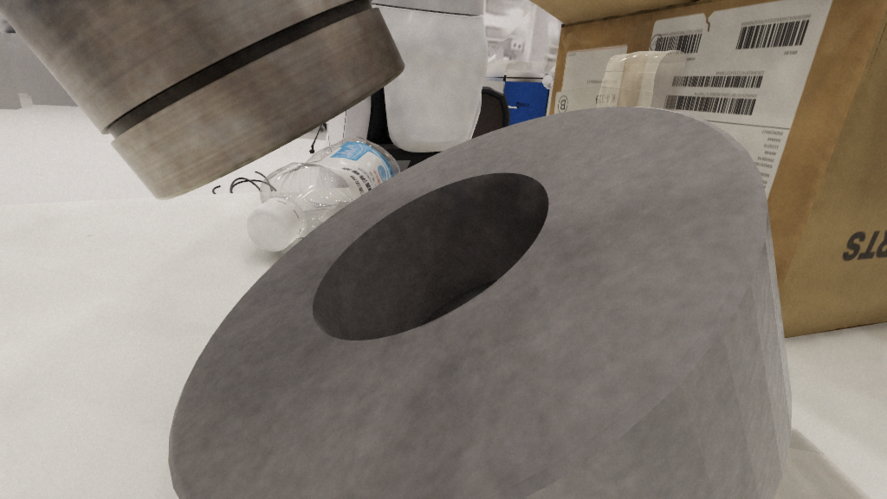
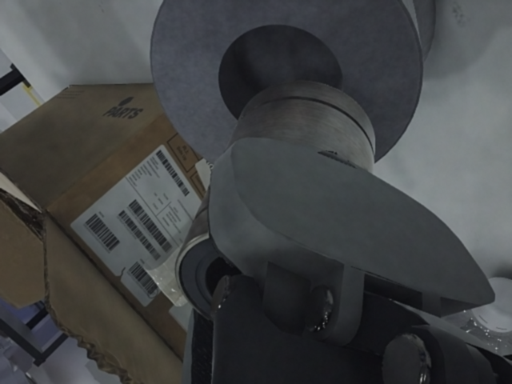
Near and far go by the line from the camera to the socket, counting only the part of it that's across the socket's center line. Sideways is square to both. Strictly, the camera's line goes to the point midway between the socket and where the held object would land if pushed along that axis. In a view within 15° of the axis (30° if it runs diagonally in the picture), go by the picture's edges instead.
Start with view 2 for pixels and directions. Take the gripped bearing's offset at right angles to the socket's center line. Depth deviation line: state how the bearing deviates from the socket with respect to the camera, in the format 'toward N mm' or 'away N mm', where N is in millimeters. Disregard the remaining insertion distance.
away 2.2 mm
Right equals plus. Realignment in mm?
-15.0 mm
